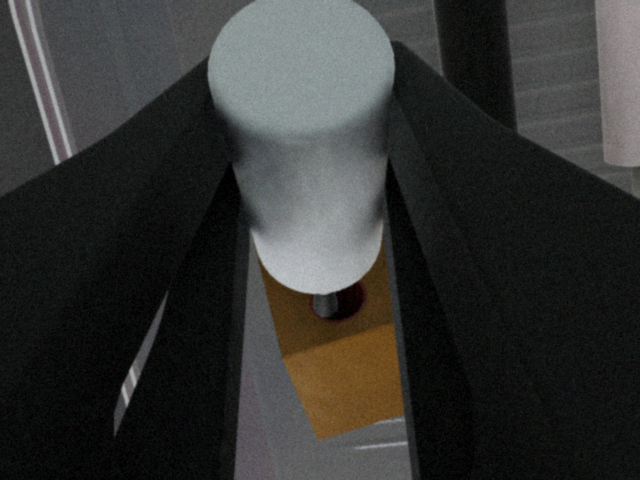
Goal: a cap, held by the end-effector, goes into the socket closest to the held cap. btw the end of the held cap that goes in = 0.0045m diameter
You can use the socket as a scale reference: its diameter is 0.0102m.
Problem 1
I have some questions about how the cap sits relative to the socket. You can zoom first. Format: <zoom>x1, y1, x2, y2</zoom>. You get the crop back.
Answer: <zoom>210, 120, 440, 350</zoom>
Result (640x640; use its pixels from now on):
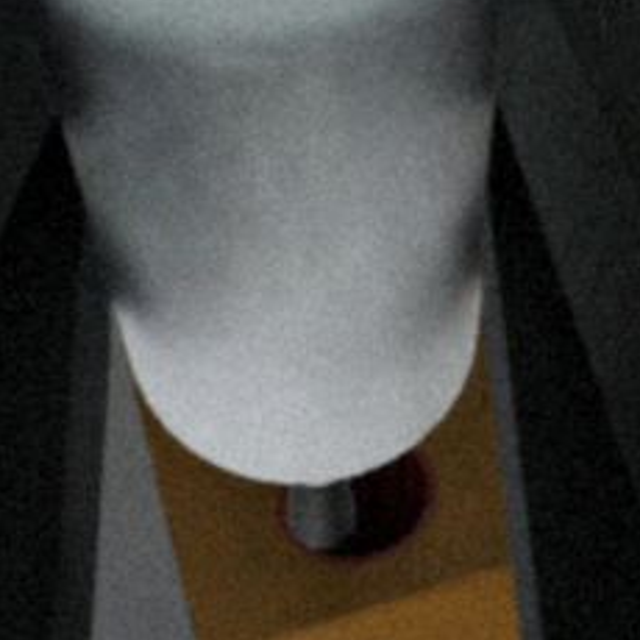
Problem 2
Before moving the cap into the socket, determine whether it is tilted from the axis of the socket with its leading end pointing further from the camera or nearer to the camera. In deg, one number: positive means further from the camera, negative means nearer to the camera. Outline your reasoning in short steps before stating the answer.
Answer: If it were straight, the cap would be seen about 35° from end-on
It's seen about 20° from end-on
Its tail end leans 35 - 20 = 15° nearer to the camera, so its leading end points further from the camera
Final answer: 15
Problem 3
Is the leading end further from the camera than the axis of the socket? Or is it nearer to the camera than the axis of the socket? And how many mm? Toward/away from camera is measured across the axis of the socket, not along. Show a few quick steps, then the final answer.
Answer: Leading end at (322, 517), socket at (356, 495)
Gap along the axis ≈ 5.6 mm
Pushed straight in, it lands at (337, 563)
Its miss has a component of 59.1 px nearer to the camera
Scale that way ≈ 11.93 px/mm
Offset = 59.1 / 11.93 = 5.0 mm
Final answer: 5.0 mm nearer
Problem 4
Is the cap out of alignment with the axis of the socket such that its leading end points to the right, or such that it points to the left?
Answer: Left
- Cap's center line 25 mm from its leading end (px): (306, 365)
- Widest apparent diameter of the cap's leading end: 69 px
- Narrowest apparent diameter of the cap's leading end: 65 px
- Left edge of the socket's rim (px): (285, 517)
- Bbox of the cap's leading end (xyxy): [288, 485, 356, 550]
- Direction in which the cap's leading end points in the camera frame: [0.04, 0.42, 0.91]
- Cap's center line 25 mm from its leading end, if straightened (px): (245, 276)
